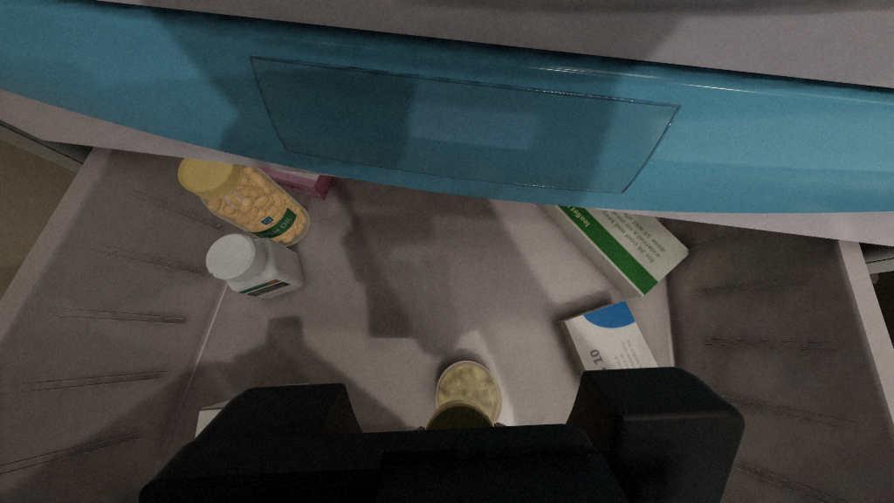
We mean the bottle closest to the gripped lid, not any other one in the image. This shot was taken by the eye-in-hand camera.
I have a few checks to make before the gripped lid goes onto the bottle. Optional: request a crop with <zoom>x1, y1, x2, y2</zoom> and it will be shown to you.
<zoom>370, 323, 550, 503</zoom>
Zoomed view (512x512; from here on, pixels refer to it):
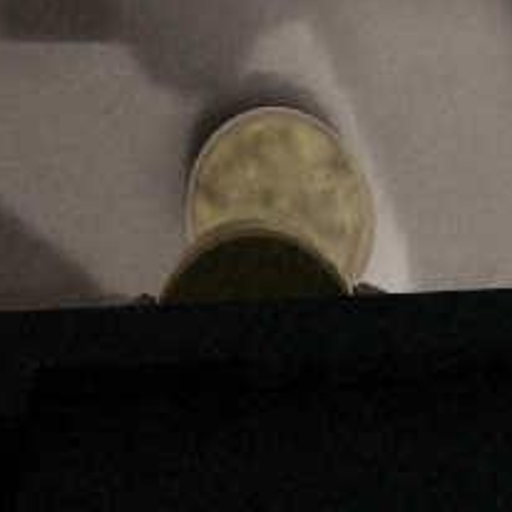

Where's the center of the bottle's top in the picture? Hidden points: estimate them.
(292, 240)

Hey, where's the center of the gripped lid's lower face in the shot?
(255, 330)

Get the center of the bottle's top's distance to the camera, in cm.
19.9 cm

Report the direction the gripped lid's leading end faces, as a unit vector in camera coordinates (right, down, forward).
[0.01, 0.30, 0.95]

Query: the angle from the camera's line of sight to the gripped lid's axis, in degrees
17

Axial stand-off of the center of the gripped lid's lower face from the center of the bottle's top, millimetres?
Hard to tell from nearly end-on: probably 21 to 42 mm. A side view would help.

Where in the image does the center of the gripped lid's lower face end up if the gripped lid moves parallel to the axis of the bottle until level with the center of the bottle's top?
(247, 282)

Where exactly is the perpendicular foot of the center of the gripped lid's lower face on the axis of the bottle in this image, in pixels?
(307, 280)

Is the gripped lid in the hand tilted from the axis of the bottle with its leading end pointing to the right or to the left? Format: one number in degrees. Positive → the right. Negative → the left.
1

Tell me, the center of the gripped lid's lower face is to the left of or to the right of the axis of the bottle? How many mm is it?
9.9 mm left

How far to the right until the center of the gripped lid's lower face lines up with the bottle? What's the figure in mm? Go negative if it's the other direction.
9.9

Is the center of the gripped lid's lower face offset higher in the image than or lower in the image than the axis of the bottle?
lower

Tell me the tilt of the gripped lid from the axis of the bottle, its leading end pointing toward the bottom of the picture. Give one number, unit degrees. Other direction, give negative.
1

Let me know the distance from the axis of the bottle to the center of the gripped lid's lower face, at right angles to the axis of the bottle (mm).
12.8
